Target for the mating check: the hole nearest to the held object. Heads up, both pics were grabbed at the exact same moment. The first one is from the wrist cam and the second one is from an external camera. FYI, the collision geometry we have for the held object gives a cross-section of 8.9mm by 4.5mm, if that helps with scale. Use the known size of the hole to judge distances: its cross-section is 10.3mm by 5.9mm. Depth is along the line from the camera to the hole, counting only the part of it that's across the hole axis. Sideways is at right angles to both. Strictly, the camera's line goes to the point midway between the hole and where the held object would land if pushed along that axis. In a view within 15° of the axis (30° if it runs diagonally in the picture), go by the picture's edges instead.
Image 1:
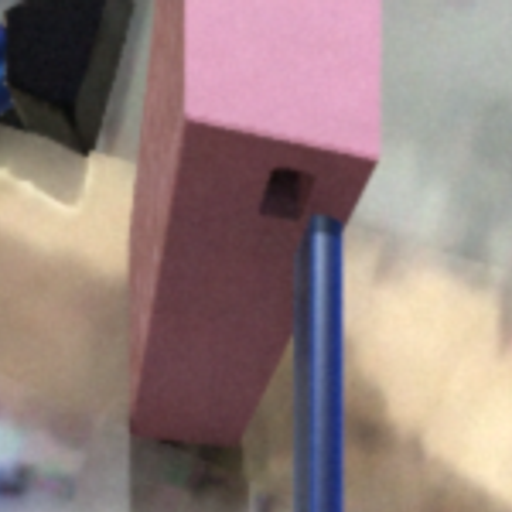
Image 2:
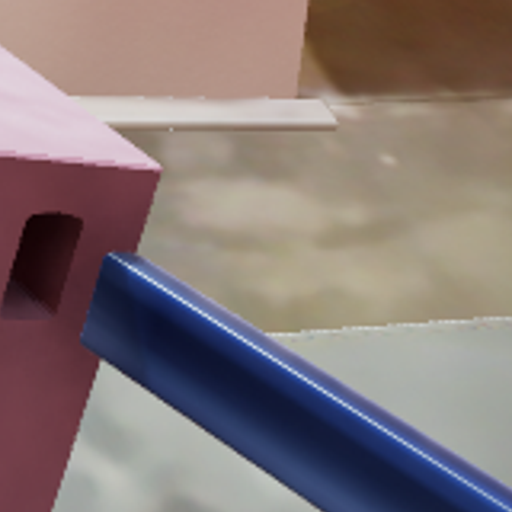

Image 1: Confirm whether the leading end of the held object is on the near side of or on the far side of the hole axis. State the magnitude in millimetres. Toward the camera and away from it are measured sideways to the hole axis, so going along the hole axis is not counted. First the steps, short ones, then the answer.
Image 1: leading end at (318, 238), hole at (286, 194)
Image 2: leading end at (111, 298), hole at (41, 266)
Let g be the gap along the axis, d the offset away from image 1's camera, and s the offset to the right in image 1
s ≈ 4.2 mm
In image 1 it looks 4.6 mm out along the axis: 0.84 g + 0.54 d - 0.01 s = 4.6
In image 2 it looks -1.8 mm across the axis (down is positive): 0.71 d - 0.71 s = -1.8
Solving: g = 4.5 mm, d = 1.7 mm
So: 1.7 mm to the far side
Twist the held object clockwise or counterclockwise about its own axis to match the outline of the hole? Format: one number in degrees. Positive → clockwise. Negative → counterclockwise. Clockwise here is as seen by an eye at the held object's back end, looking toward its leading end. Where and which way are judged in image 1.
-3
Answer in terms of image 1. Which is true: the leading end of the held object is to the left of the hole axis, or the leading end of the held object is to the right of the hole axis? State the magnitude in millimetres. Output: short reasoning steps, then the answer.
Leading end at (318, 238), hole at (286, 194)
Gap along the axis ≈ 4.5 mm
Pushed straight in, it lands at (318, 204)
Its miss has a component of 31.6 px right
Scale that way ≈ 7.5 px/mm
Offset = 31.6 / 7.5 = 4.2 mm
So: 4.2 mm right
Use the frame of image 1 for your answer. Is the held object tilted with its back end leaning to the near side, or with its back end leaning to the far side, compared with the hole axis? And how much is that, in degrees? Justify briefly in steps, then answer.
Leading end at (318, 238)
30 mm back along its center line: (318, 453)
If it were straight, that would be at (317, 462)
The difference has a component of 8.6 px to the near side
At about 2.77 px/mm, that's 8.6 / 2.77 = 3.1 mm
Its back end leans asin(3.1 / 30) = 6° that way, so its leading end points to the far side
So: 6° to the near side
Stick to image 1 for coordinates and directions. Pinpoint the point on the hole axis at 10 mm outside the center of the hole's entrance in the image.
(286, 271)
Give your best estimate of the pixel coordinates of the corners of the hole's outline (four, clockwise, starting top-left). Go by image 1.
(273, 165), (318, 174), (298, 222), (257, 214)
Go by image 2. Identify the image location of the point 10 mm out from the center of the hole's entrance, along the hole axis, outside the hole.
(107, 322)
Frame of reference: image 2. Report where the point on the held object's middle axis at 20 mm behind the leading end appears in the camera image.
(253, 392)
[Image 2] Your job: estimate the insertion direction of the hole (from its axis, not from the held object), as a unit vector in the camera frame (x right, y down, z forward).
[-0.69, -0.53, 0.50]
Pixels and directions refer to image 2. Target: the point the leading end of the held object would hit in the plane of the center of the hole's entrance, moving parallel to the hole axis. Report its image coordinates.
(82, 275)
